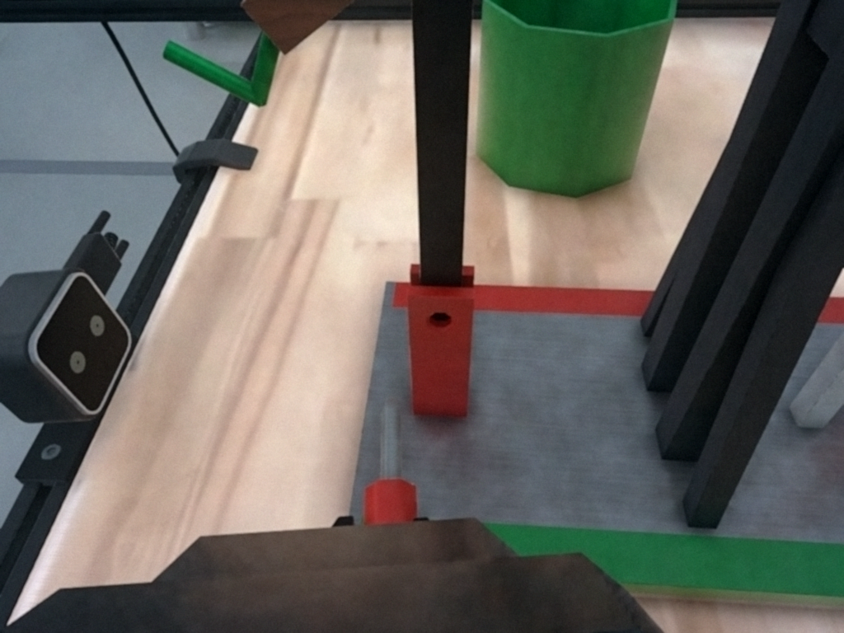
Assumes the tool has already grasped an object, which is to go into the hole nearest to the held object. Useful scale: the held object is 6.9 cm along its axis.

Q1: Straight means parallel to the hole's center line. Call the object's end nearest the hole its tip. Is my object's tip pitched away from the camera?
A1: Yes.
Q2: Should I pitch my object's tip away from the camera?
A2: No.
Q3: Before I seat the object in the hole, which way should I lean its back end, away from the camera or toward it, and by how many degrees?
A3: Away from the camera, by 4.0 degrees.
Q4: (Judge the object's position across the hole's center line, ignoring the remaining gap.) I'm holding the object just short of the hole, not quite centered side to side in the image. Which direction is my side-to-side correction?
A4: Rightward.
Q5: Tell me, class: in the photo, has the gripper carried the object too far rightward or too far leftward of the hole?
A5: It has carried it too far leftward.
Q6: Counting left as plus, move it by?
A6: -13.5 mm
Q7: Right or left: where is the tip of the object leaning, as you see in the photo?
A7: left
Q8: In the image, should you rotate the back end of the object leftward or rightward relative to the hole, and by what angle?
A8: Leftward, 5.9°
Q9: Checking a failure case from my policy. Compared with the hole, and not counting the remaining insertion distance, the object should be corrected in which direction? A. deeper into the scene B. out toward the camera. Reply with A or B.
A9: B
